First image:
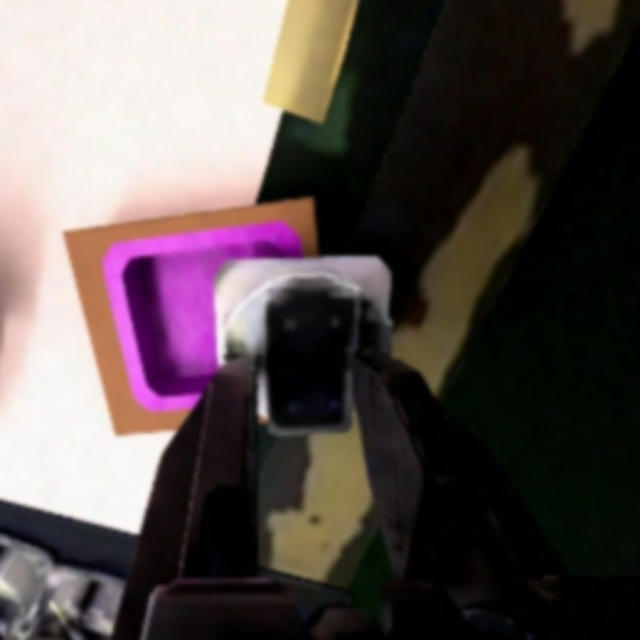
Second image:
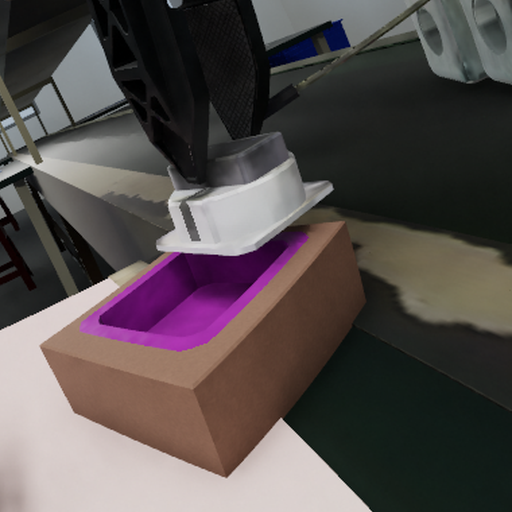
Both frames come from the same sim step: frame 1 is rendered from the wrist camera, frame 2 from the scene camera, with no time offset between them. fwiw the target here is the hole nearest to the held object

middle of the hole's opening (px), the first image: (211, 323)
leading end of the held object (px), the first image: (300, 334)
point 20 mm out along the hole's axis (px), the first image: (199, 344)
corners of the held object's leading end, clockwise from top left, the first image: (212, 259), (389, 254), (379, 402), (221, 405)
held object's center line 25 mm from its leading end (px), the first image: (310, 367)
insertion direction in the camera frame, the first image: [0.05, -0.28, 0.96]
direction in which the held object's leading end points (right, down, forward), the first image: [-0.01, -0.30, 0.96]
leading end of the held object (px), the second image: (246, 222)
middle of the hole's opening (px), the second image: (192, 283)
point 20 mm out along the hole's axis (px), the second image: (169, 227)
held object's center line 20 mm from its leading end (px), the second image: (227, 166)
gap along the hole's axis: 6.3 mm
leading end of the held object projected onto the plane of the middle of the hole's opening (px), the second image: (252, 239)
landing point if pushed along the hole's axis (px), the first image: (299, 328)
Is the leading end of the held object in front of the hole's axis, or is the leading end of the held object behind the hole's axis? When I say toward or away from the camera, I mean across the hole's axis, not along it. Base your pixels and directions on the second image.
behind
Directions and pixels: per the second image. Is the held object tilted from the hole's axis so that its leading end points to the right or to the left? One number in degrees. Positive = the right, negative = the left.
-3
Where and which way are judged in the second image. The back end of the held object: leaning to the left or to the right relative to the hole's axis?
right
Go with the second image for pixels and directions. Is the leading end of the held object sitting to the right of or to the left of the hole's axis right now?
right
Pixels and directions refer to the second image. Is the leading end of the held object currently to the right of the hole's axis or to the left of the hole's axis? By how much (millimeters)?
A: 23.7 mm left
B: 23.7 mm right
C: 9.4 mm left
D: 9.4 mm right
B
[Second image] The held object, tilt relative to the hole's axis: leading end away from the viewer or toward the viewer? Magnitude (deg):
1° toward
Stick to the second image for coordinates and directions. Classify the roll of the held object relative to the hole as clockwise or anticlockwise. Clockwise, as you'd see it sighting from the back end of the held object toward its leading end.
clockwise
